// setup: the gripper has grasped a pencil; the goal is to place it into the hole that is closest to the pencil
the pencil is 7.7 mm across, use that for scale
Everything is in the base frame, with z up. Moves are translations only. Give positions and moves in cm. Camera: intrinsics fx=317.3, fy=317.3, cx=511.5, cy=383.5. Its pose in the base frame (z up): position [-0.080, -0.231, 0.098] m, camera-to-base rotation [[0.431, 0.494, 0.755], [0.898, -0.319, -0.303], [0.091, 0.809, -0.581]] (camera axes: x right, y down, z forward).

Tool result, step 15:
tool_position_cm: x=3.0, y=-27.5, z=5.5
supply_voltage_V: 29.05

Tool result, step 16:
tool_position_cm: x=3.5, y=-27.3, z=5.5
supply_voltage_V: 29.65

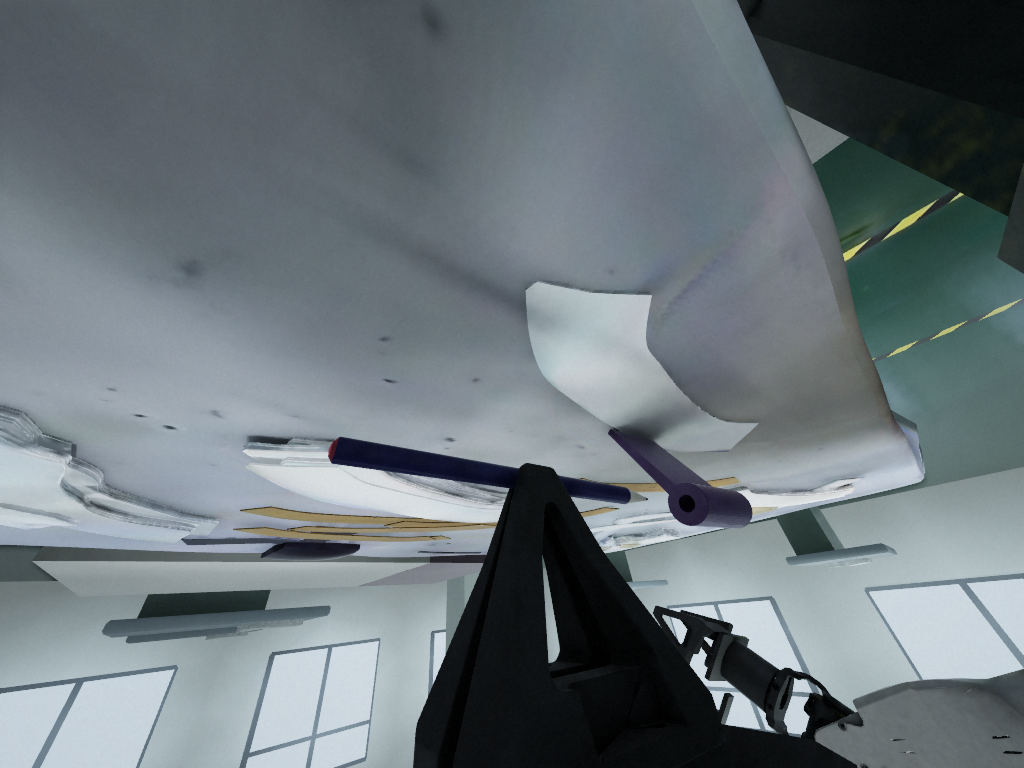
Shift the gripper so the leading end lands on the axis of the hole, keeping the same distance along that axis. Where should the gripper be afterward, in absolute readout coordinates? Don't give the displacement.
x=3.4, y=-27.1, z=5.6

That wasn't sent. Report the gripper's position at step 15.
x=3.0, y=-27.5, z=5.5

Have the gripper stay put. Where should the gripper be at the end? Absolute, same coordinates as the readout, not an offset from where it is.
x=3.5, y=-27.3, z=5.5
